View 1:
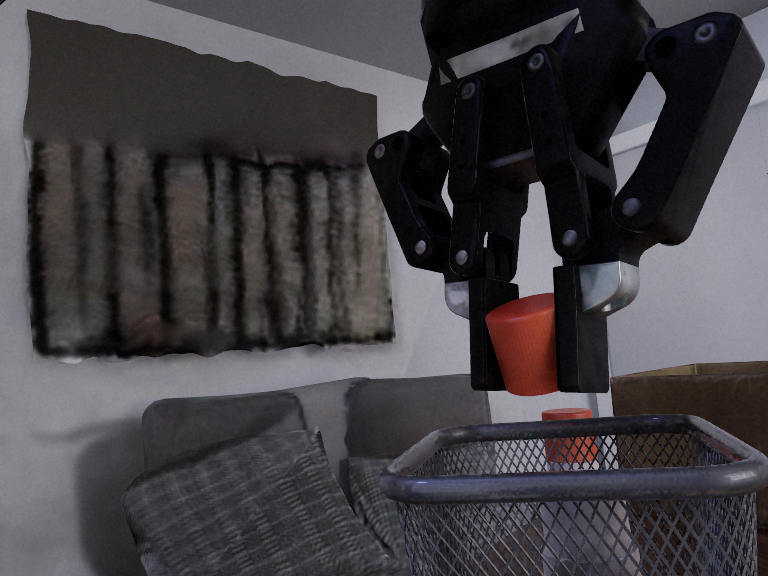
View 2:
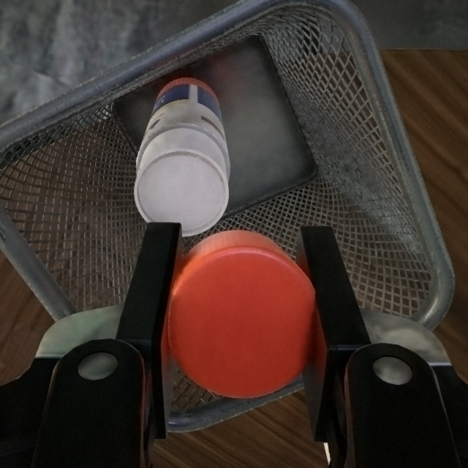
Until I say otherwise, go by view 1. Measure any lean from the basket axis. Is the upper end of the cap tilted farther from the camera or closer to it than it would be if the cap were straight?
closer
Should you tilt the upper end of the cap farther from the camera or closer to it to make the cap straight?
farther
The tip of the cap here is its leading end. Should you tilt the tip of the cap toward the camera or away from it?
toward
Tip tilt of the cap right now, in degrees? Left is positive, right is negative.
-9°
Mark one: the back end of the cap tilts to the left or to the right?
left
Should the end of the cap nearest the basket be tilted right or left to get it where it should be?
left
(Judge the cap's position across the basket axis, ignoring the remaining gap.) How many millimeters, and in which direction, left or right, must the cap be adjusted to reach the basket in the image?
0.7 mm, right
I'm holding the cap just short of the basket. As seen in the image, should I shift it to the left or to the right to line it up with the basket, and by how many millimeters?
To the right, 0.7 mm
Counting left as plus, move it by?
-0.7 mm
